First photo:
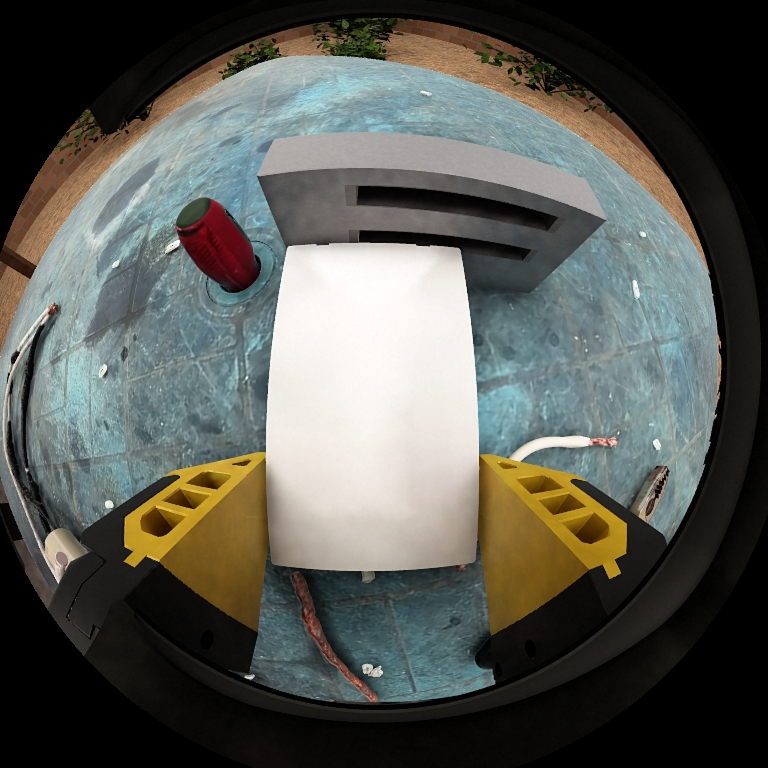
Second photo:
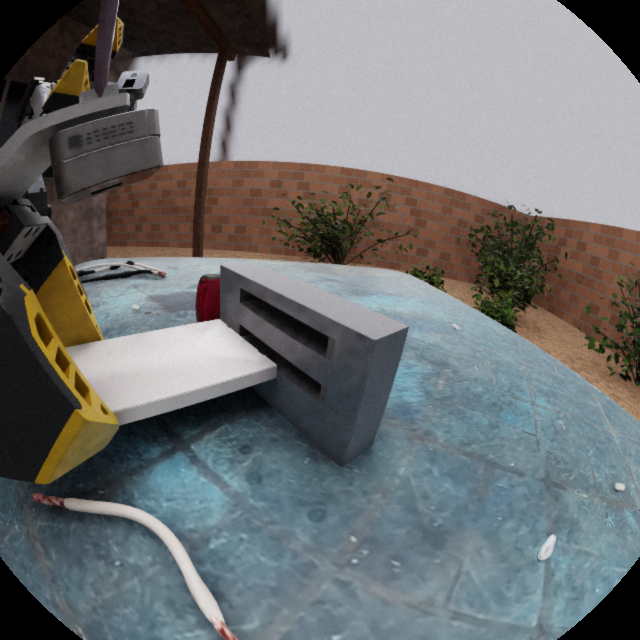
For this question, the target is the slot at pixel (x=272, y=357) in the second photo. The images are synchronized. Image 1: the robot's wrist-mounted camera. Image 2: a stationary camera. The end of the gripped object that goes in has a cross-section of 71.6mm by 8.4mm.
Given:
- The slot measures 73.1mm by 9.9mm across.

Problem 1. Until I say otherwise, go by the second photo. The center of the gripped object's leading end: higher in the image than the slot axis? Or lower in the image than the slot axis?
higher

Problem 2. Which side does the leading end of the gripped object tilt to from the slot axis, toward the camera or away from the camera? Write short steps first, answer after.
If it were straight, the gripped object would be seen about 65° from end-on
It's seen about 63° from end-on
Its back end leans 65 - 63 = 2° toward the camera, so its leading end points away from the camera
=> away

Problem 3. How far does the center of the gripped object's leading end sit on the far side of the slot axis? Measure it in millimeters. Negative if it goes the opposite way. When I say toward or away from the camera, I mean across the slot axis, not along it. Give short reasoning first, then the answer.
The second photo: leading end at (244,343), slot at (272,357)
The first photo: leading end at (373,247), slot at (448,243)
Let g be the gap along the axis, d the offset away from the second photo's camera, and s the offset downward in the second photo
s ≈ -11.7 mm
In the second photo it looks 14.2 mm out along the axis: 0.86 g + 0.5 d + 0.02 s = 14.2
In the first photo it looks -30.8 mm across the axis (right is positive): -0.97 d + 0.25 s = -30.8
Solving: g = 0.1 mm, d = 28.7 mm
=> 28.7

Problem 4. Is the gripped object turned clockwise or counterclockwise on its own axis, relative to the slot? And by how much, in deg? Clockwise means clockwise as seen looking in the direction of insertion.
counterclockwise, 1°
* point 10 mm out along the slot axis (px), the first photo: (451,263)
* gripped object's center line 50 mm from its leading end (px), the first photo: (372,362)
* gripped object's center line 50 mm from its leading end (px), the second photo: (165,362)
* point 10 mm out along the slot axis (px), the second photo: (256,362)
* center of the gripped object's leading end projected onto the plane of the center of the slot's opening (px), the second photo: (244,343)
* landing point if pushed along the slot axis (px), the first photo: (373,247)
